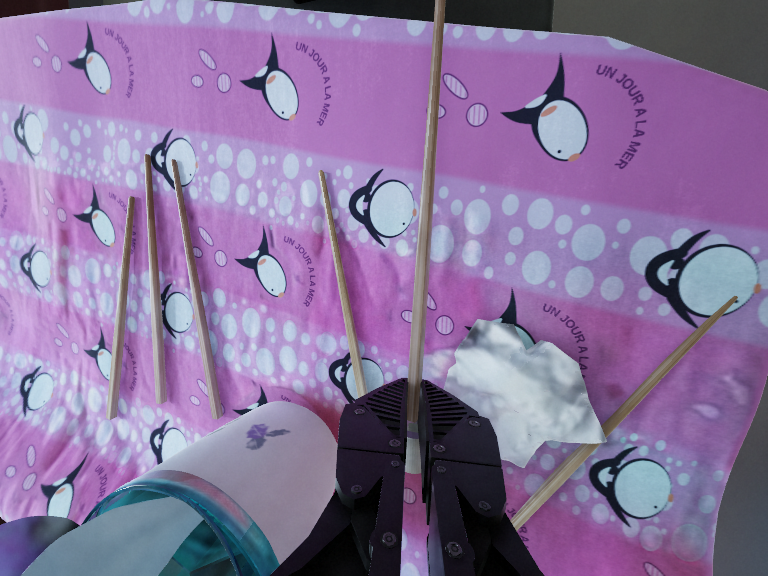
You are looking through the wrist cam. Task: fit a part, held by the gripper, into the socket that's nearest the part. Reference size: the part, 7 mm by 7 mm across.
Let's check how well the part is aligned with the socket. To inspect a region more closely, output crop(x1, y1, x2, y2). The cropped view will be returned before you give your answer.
crop(370, 350, 470, 450)
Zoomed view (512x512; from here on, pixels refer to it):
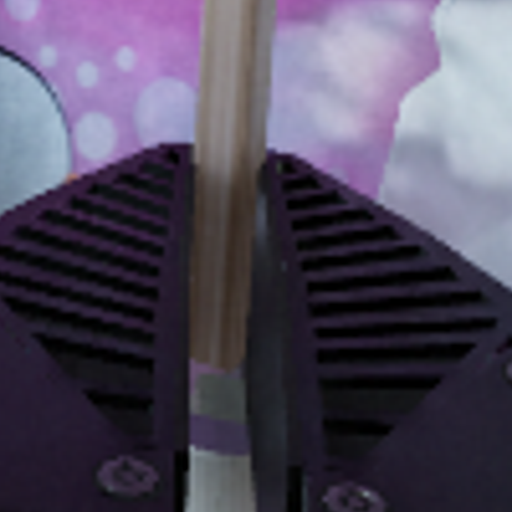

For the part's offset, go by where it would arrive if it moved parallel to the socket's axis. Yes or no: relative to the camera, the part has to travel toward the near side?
Yes

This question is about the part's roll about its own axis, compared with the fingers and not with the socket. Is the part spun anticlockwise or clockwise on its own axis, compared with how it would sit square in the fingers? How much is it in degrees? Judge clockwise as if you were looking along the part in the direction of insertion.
Can't tell exactly from this view: somewhere between 40.0 degrees clockwise and 6.0 degrees clockwise. I'd look again from closer, or from another side.

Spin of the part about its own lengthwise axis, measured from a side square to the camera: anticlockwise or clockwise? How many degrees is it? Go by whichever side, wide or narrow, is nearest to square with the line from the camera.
Unclear from this view: somewhere between 42.0 degrees clockwise and 8.0 degrees clockwise. I'd look again from closer, or from another side.

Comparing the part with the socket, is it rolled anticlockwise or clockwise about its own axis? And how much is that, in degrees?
Unclear from this view: somewhere between 24.0 degrees clockwise and 9.0 degrees anticlockwise. A closer look or another angle would help.

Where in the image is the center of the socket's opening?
(226, 398)

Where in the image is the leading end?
(215, 364)

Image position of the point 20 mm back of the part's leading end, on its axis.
(226, 209)

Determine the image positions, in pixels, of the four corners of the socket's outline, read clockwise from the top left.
(198, 371), (265, 383), (257, 426), (186, 412)

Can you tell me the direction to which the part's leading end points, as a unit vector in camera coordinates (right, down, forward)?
[-0.05, 0.99, 0.15]

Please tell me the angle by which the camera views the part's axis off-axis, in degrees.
56.3

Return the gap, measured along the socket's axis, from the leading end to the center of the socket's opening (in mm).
2.9

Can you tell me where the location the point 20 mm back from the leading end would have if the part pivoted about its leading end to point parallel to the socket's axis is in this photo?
(223, 207)

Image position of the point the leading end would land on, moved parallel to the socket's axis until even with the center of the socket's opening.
(214, 387)
